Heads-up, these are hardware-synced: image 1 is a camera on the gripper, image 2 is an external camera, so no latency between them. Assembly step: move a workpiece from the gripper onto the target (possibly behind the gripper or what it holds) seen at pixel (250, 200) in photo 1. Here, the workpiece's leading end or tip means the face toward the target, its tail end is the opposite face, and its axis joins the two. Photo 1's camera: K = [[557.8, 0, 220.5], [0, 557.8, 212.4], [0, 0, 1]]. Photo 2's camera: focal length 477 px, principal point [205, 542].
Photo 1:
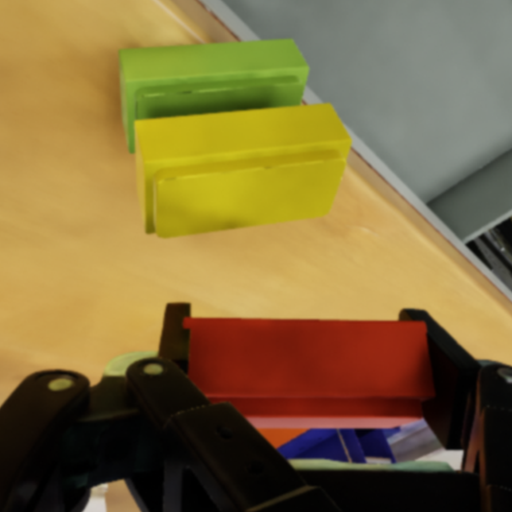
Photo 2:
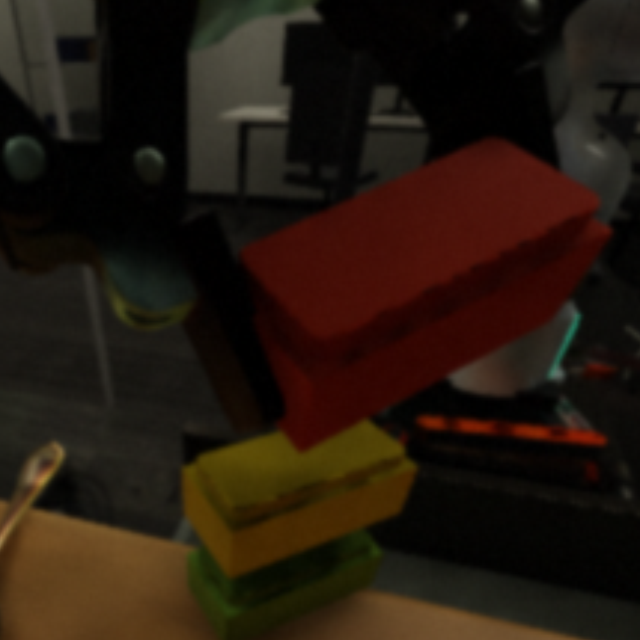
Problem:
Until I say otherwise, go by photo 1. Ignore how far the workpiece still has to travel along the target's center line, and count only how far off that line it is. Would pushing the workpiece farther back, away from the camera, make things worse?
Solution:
Yes

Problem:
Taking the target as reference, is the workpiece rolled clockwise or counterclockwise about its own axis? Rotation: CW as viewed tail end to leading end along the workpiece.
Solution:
Counterclockwise

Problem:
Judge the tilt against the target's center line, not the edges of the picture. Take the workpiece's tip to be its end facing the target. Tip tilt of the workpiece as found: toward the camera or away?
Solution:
As found, the tip is tilted 10° toward the camera.

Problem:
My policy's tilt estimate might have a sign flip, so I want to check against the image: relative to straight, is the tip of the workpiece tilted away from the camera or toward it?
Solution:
The tip is tilted toward the camera.

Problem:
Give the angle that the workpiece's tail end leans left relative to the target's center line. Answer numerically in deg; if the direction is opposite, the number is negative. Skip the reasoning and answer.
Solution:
17

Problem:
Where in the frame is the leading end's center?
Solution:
[294, 334]

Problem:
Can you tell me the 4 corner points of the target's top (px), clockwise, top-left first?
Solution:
[155, 180], [350, 158], [329, 216], [155, 240]

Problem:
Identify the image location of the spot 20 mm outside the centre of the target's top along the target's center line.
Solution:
[270, 251]

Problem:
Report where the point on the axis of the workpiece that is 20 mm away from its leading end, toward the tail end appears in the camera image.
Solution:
[299, 408]

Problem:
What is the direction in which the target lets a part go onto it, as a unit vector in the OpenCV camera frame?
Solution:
[-0.24, -0.74, 0.63]

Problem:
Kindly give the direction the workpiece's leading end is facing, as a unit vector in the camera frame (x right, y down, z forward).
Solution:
[0.00, -0.89, 0.45]

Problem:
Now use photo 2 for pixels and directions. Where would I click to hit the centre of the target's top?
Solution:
[302, 453]

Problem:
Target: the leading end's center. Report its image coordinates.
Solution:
[382, 338]

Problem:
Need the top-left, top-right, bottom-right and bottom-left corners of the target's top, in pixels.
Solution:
[191, 456], [354, 408], [412, 451], [235, 511]

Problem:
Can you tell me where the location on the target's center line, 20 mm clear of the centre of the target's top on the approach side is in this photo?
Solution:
[312, 390]

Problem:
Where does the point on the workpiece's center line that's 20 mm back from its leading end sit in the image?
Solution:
[411, 247]

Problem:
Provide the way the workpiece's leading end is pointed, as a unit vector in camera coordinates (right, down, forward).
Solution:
[0.08, 0.42, 0.91]

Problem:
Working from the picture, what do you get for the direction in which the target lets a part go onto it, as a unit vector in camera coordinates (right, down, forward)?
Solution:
[0.01, 0.69, 0.72]

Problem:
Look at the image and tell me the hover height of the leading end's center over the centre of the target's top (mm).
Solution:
38.9 mm

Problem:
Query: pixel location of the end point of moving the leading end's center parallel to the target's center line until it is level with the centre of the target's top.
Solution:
[345, 479]

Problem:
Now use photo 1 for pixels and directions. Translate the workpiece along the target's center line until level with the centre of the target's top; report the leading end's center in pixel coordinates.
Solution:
[256, 230]

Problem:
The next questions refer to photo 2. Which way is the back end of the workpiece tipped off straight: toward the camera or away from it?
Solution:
The back end is tipped toward the camera.

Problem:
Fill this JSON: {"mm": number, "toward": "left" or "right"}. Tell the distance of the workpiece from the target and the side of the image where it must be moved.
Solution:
{"mm": 13.2, "toward": "left"}
